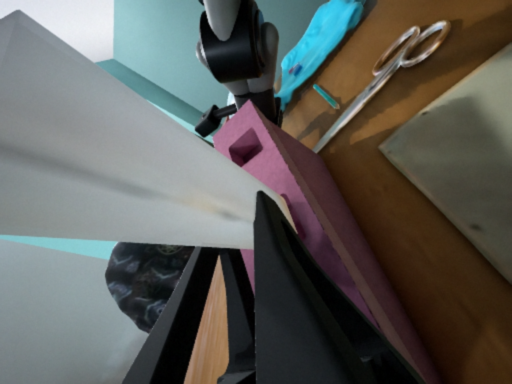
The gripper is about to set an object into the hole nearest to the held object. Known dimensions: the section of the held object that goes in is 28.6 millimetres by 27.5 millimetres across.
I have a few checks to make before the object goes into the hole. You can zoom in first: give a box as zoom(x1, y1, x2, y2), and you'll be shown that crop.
zoom(60, 60, 340, 340)
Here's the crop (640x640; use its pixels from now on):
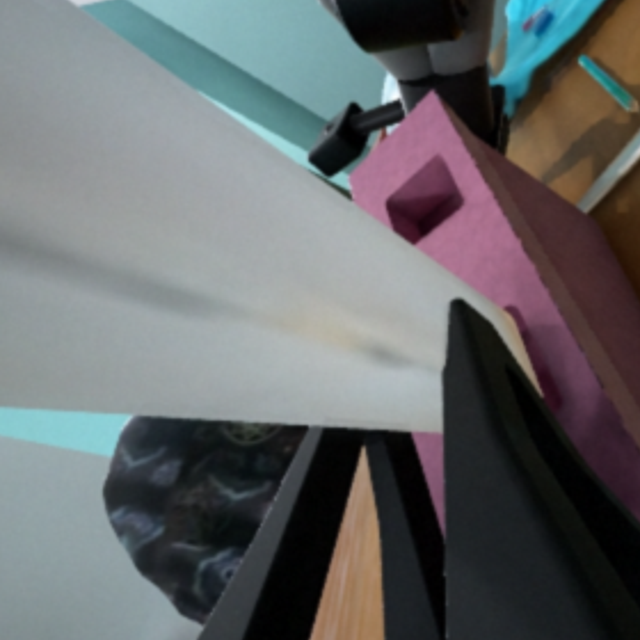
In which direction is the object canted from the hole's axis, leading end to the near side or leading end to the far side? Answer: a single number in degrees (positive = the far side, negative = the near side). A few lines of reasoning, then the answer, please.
If it were straight, the object would be seen about 32° from end-on
It's seen about 28° from end-on
Its back end leans 32 - 28 = 4° to the near side, so its leading end points to the far side
=> +4
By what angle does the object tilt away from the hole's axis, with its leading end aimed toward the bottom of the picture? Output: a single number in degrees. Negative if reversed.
+2
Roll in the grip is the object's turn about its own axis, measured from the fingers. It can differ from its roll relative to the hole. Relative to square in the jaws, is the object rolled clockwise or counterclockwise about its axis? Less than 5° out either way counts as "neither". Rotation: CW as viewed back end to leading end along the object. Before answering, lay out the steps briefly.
Across its leading end, its midline runs from (470, 329) to (499, 422)
Square in the fingers, that would run from (469, 330) to (500, 422)
So it's rolled about 1° clockwise
=> neither
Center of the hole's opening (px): (489, 375)
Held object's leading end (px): (484, 373)
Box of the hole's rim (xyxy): [432, 299, 566, 457]
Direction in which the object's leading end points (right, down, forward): [0.53, 0.32, 0.79]
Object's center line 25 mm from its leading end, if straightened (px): (428, 356)
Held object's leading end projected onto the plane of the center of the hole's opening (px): (490, 375)
